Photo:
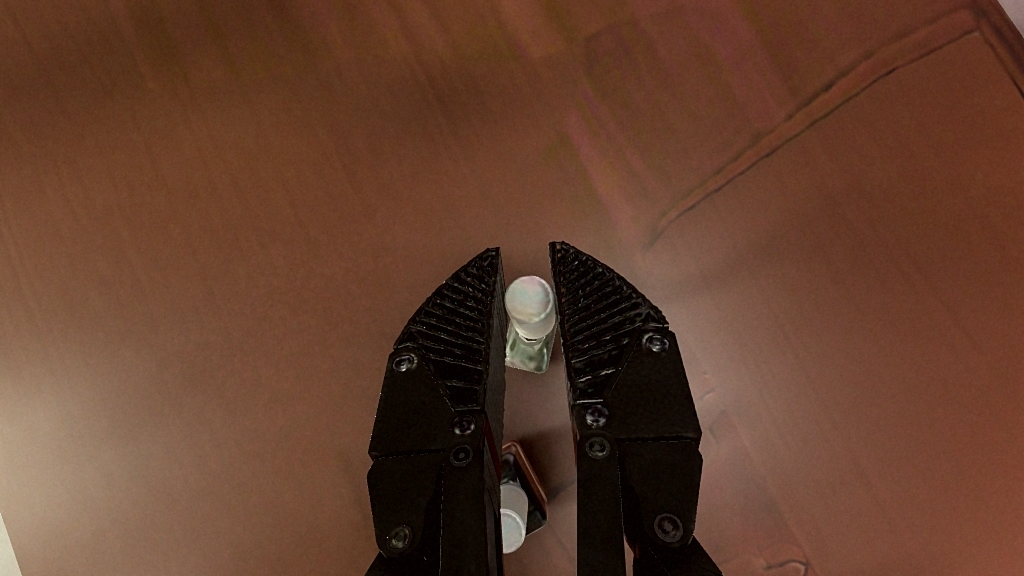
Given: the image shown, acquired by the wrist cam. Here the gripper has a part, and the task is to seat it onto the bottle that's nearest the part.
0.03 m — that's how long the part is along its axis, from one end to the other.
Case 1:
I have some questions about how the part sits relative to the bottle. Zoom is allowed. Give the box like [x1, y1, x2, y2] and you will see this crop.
[470, 250, 580, 360]
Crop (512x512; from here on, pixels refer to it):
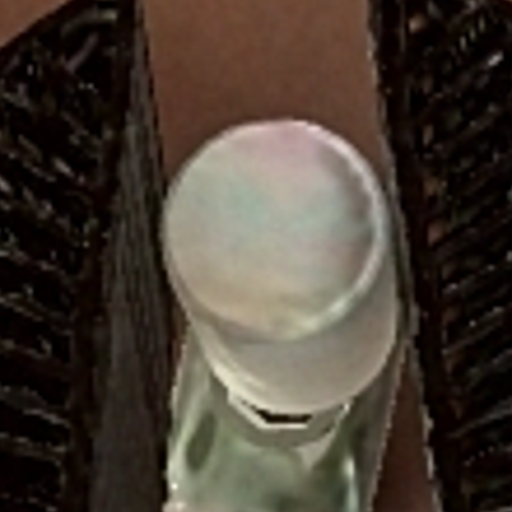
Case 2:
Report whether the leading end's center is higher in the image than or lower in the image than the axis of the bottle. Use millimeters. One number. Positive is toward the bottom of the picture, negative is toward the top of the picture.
-5
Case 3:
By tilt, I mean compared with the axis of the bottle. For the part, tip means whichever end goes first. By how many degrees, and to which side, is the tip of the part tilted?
2.1° to the right
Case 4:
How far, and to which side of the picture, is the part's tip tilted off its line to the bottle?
2.1° to the right
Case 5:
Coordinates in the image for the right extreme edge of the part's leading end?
(397, 315)
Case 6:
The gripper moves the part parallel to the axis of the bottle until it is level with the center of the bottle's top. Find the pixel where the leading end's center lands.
(297, 317)
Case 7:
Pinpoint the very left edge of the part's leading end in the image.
(197, 316)
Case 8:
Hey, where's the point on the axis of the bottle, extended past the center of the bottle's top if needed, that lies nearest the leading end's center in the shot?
(278, 376)
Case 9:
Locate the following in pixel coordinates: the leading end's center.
(296, 315)
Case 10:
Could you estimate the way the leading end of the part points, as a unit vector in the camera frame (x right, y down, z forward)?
[0.10, 0.27, 0.96]
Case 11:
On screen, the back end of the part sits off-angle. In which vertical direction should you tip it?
Down
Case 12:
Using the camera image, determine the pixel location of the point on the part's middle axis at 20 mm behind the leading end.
(282, 259)
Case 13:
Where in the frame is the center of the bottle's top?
(279, 376)
